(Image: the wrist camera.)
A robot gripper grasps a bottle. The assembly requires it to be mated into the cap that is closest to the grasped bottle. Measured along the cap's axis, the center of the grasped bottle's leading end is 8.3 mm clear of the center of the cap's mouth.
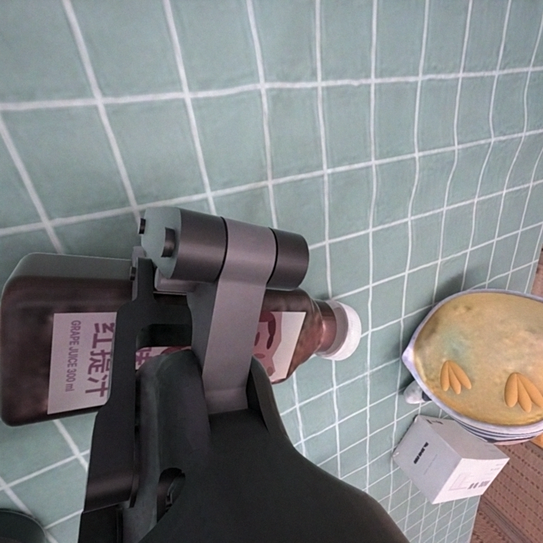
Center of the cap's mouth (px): [325, 328]
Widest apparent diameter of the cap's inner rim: 53 px
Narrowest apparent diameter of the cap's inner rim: 37 px
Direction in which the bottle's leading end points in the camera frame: [0.83, 0.08, 0.56]
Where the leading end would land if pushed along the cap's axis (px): [326, 328]
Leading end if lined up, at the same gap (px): [317, 325]
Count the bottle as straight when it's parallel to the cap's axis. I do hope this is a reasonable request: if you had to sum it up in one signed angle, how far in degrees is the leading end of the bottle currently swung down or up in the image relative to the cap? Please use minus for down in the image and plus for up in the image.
+13°
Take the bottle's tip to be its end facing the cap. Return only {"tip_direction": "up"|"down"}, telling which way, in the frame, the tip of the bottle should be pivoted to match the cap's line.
{"tip_direction": "down"}
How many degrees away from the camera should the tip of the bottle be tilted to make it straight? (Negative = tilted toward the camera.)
-3°
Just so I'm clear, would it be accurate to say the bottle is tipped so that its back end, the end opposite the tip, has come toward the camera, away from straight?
Yes
